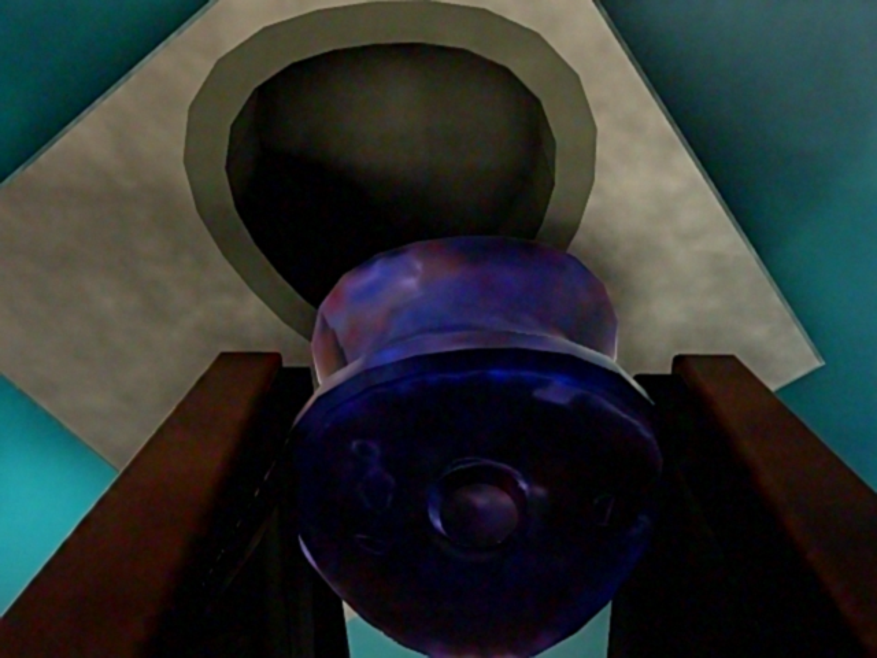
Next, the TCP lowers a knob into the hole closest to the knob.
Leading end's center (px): (465, 362)
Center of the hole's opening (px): (393, 197)
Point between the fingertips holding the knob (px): (473, 527)
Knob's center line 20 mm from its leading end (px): (477, 509)
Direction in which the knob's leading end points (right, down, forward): [-0.01, -0.40, 0.91]
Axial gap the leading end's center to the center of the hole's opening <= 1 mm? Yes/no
No
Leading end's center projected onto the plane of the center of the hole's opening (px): (464, 324)
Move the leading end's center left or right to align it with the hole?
Left
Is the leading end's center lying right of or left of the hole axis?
Right
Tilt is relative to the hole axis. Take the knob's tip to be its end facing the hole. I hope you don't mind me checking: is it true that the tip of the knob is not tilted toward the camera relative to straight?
Yes
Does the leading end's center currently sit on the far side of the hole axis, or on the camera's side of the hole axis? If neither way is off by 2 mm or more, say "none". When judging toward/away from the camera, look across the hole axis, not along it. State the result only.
Far side
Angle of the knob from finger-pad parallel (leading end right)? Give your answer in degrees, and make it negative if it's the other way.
0
